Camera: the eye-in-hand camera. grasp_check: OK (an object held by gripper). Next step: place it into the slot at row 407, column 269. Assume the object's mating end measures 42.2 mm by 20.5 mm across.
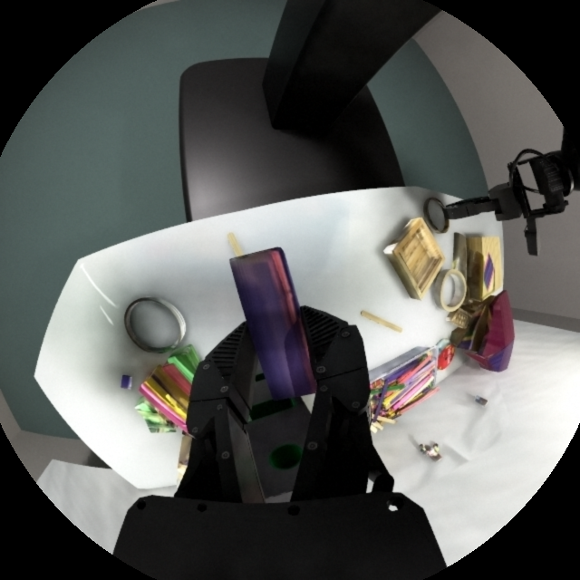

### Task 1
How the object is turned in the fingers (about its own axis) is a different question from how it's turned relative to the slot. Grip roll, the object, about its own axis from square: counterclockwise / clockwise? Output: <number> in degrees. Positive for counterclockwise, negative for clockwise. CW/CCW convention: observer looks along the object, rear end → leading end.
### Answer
0
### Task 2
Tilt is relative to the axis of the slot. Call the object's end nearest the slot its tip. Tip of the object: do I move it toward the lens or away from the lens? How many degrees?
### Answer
Toward the lens, 5°
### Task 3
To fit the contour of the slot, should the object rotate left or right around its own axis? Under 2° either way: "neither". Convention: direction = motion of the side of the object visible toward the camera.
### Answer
right
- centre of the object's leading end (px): (297, 390)
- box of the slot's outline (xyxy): [246, 393, 295, 421]
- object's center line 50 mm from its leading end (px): (283, 343)
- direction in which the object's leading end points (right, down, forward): [0.24, 0.94, 0.24]
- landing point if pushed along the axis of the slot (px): (300, 398)
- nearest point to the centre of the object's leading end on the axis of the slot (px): (266, 399)
